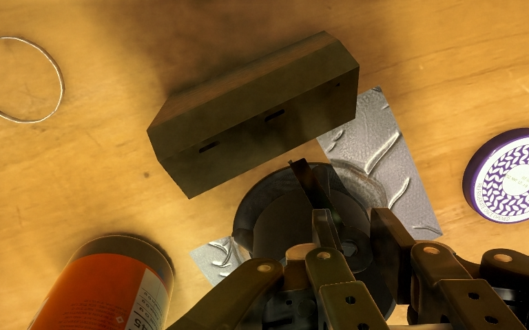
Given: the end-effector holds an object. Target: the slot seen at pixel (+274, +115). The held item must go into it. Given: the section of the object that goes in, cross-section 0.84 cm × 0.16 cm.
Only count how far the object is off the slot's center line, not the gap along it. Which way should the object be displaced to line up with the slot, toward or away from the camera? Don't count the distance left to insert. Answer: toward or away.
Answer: toward
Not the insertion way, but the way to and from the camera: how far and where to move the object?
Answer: 18.4 mm closer to the camera
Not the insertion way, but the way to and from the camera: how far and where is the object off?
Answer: 18.4 mm too far from the camera
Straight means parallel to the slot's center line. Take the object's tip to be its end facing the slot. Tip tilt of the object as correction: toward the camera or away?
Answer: As correction, the tip should be tilted 3° away from the camera.
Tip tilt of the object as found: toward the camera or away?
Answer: As found, the tip is tilted 3° toward the camera.
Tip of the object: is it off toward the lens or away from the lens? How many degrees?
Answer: Toward the lens, 3°
